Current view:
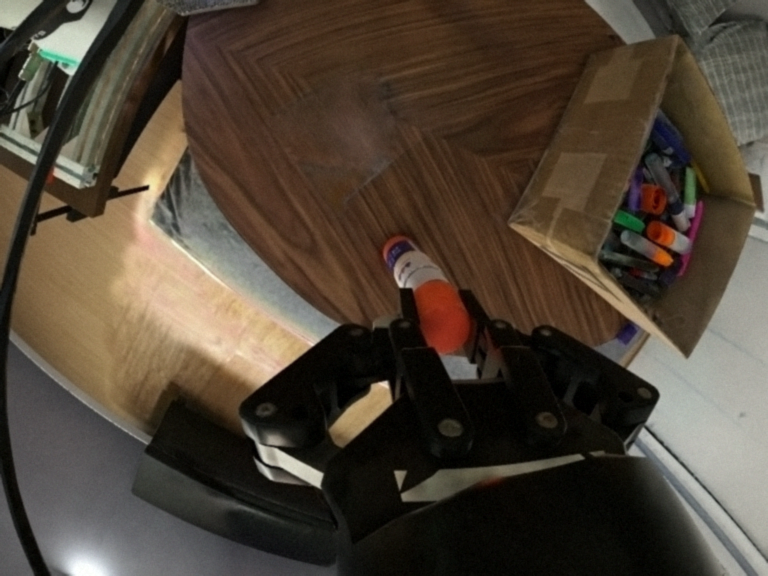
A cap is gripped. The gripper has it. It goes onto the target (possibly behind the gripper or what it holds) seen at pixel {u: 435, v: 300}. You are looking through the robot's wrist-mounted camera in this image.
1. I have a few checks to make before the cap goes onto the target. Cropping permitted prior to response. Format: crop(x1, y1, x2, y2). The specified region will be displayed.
crop(380, 250, 480, 350)
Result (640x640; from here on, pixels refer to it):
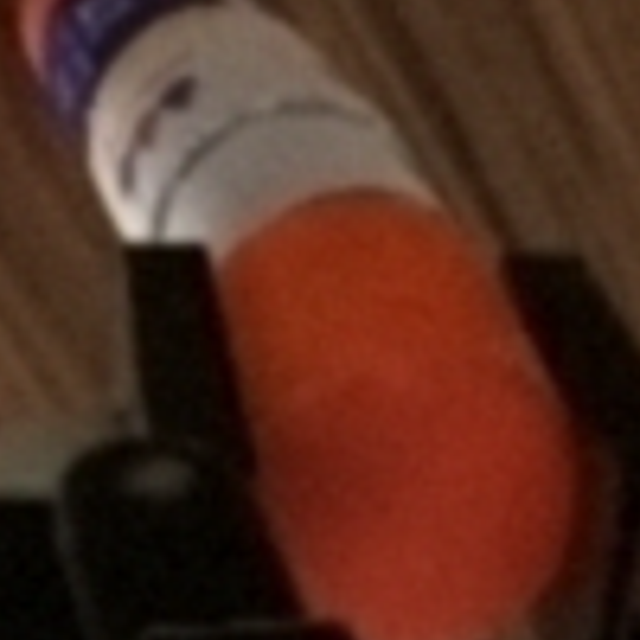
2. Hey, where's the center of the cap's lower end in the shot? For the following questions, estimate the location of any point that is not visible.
[346, 350]
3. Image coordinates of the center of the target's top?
[352, 323]
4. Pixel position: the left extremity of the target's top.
[210, 332]
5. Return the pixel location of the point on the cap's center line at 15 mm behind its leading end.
[380, 444]
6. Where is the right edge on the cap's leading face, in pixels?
[507, 347]
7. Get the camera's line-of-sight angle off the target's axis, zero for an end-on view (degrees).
29
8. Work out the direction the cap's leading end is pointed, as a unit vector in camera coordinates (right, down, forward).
[-0.04, -0.42, 0.91]
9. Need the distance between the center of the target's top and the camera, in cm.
17.4 cm
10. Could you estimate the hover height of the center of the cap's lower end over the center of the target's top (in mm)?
4
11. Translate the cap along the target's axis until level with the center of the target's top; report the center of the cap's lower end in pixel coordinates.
[333, 331]
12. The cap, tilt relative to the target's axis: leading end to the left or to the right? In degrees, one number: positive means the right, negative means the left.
6
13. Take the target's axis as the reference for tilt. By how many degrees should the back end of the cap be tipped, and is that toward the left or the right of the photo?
6°, toward the right.
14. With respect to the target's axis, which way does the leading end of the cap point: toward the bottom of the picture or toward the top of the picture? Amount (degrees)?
3° up
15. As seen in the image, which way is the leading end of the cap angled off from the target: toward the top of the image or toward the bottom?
top
